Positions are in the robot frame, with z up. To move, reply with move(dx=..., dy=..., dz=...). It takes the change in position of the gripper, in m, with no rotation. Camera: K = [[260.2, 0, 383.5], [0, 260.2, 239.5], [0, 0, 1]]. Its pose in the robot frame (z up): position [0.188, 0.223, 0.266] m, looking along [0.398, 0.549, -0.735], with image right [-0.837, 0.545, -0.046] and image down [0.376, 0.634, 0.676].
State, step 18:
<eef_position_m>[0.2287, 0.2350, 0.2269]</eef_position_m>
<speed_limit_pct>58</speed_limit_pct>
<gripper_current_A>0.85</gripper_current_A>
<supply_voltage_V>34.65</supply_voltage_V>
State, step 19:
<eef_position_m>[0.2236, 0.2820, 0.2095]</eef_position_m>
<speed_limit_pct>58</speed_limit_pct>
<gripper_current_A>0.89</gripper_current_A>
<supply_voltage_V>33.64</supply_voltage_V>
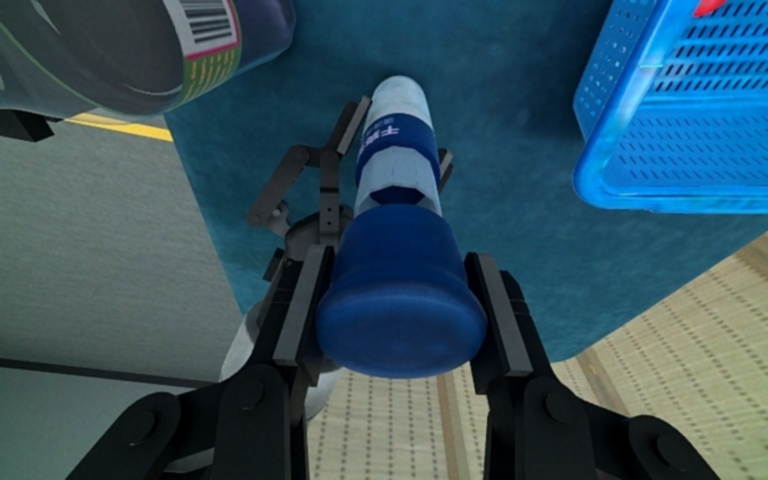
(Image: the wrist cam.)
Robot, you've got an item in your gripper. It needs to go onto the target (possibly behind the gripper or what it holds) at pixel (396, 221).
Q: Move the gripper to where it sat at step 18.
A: move(dx=0.0051, dy=-0.0470, dz=0.0174)

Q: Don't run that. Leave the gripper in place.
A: move(dx=0.0000, dy=0.0000, dz=0.0000)

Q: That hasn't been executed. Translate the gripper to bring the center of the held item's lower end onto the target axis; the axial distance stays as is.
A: move(dx=0.0004, dy=-0.0003, dz=0.0000)

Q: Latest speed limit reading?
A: 58%
